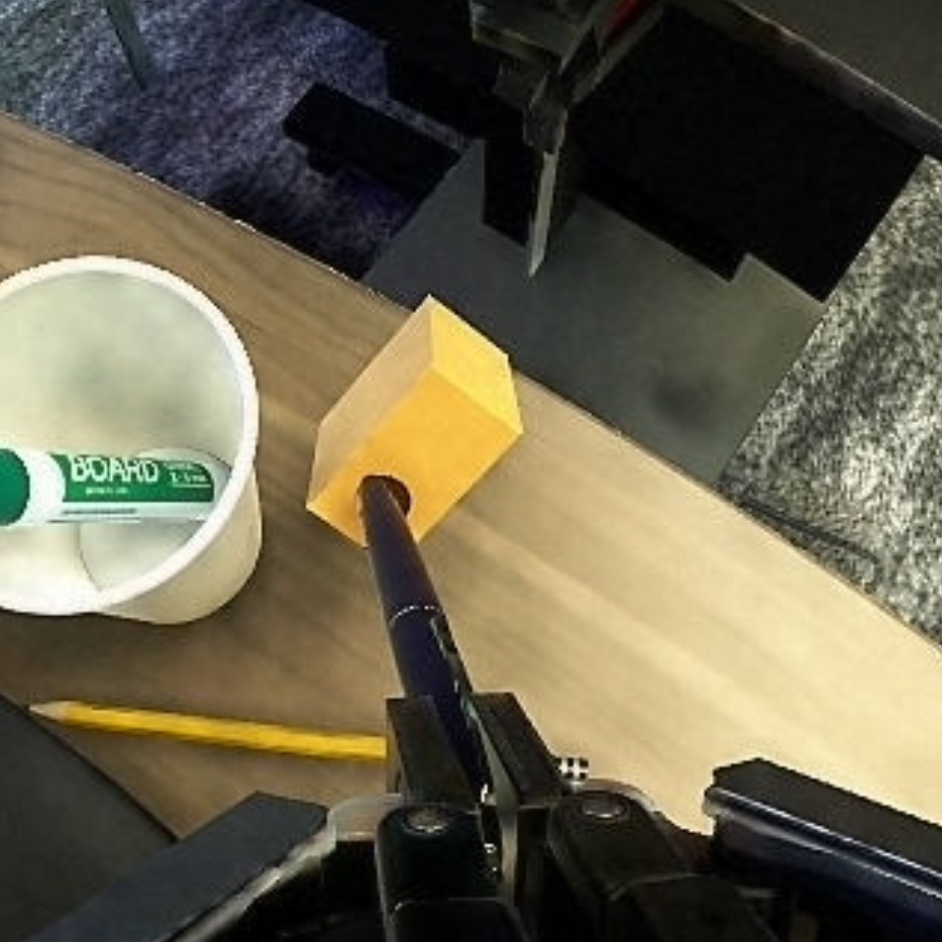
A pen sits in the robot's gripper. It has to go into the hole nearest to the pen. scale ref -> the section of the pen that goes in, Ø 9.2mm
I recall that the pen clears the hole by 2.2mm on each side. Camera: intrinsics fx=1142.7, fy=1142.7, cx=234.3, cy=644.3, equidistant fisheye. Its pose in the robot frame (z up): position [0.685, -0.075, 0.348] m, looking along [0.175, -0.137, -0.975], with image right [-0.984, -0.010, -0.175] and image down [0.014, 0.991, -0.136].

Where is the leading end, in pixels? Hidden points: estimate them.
[371, 484]
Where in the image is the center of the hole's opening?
[382, 501]
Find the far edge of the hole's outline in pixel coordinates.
[381, 526]
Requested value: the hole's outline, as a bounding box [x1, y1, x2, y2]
[353, 475, 411, 525]
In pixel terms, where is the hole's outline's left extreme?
[353, 499]
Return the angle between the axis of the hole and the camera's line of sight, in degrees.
29 degrees
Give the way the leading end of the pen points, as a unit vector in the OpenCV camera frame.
[-0.01, -0.49, 0.87]
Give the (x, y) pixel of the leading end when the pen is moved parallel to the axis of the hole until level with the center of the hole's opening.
[372, 470]
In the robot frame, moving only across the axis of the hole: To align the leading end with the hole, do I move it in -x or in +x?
-x
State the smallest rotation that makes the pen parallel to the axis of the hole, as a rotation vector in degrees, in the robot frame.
[-6, 6, -6]
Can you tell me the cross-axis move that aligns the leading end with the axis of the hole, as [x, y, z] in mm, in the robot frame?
[-2.0, 6.0, -5.8]
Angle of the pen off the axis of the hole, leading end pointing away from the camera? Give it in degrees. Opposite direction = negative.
7
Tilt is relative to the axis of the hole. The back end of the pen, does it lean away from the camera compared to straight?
No
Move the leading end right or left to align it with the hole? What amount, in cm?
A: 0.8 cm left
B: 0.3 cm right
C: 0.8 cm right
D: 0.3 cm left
B
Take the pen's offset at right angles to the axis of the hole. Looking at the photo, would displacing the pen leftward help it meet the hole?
No
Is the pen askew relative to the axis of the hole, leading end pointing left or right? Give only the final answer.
left
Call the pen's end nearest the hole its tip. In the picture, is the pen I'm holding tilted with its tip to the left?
Yes
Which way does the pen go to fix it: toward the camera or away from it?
Away from the camera, 8 mm.
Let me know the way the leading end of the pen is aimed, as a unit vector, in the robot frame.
[0.15, -0.60, -0.78]
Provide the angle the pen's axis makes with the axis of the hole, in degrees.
11 degrees
